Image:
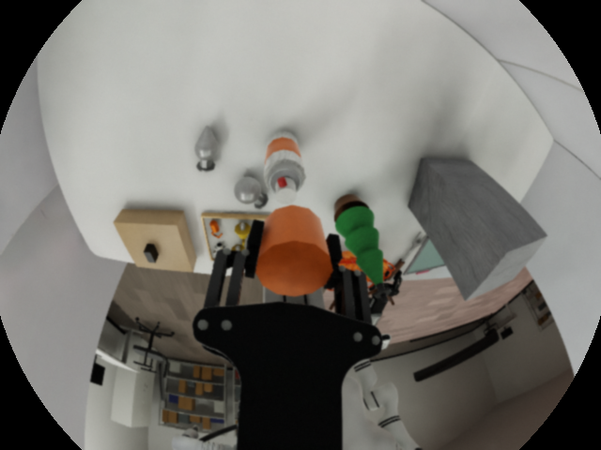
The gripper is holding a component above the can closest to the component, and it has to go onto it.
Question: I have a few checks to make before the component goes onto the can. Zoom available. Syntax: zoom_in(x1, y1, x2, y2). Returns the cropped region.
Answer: zoom_in(210, 160, 380, 330)
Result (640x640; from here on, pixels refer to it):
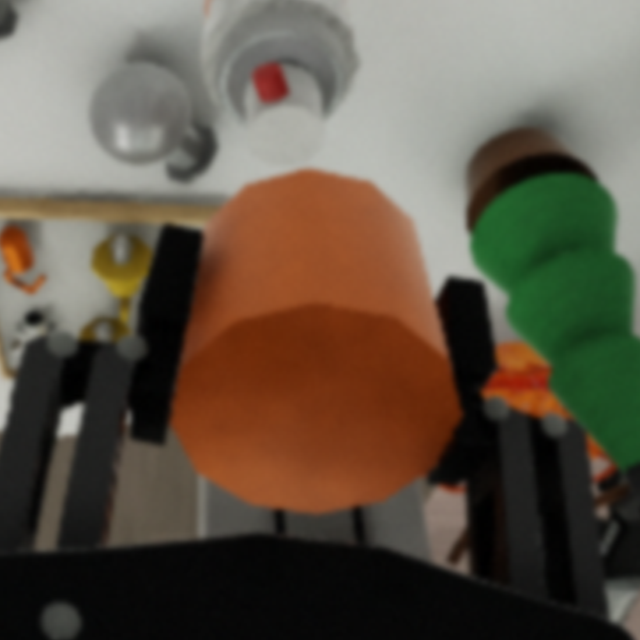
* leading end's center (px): (309, 272)
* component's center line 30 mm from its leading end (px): (314, 378)
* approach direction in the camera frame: [-0.10, -0.67, 0.74]
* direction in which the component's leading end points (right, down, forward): [-0.05, -0.52, 0.85]
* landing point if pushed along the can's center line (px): (294, 122)

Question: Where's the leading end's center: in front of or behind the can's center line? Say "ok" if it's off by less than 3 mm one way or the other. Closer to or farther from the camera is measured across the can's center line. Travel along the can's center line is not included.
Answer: in front

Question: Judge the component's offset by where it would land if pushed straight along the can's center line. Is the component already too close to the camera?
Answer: Yes

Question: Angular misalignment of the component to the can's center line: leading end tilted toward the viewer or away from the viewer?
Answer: away

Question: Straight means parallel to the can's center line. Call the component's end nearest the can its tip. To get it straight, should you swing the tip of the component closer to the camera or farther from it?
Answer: closer
